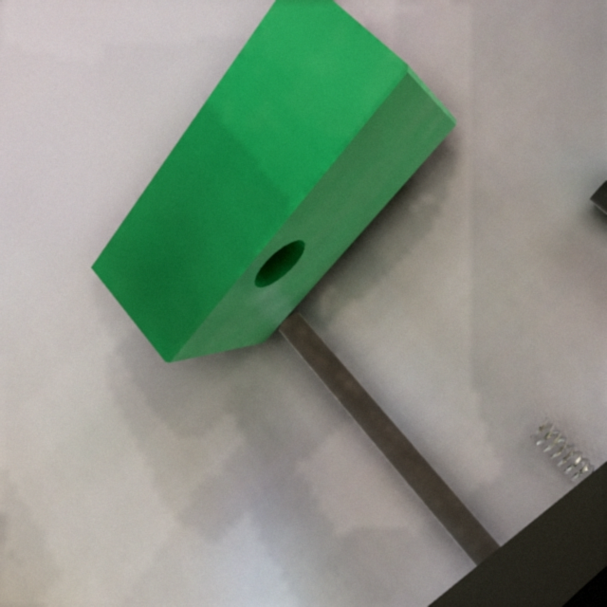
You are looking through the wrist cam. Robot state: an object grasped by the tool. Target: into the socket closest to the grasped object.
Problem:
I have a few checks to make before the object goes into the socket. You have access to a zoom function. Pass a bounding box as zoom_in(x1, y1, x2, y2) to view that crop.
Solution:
zoom_in(150, 160, 460, 470)
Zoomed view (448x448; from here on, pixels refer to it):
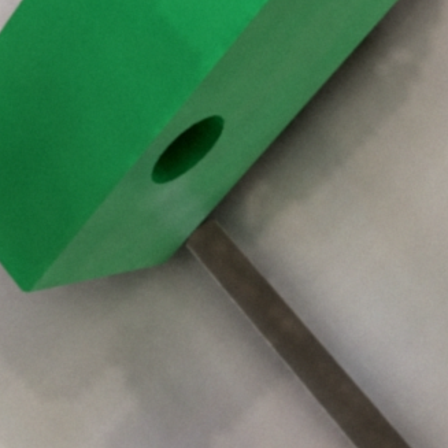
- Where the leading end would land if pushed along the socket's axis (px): x=168, y=195
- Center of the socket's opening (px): x=188, y=150
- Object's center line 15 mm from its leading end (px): x=286, y=333

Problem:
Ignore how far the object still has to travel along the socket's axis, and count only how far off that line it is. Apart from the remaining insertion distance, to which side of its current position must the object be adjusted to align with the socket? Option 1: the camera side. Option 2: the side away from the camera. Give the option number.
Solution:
1
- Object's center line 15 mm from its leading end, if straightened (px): x=290, y=332
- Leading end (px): x=201, y=233

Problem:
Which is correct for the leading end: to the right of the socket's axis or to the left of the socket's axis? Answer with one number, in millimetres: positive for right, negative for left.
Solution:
-5

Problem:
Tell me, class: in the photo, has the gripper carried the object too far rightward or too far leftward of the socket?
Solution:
It has carried it too far leftward.

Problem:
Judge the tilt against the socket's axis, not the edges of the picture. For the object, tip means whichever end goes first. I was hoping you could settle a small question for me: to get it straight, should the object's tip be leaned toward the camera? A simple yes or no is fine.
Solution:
Yes
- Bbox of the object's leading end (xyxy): [186, 219, 216, 246]

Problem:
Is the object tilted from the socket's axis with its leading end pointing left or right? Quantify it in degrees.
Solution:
1 deg right
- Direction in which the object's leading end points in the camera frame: [-0.62, -0.71, 0.34]
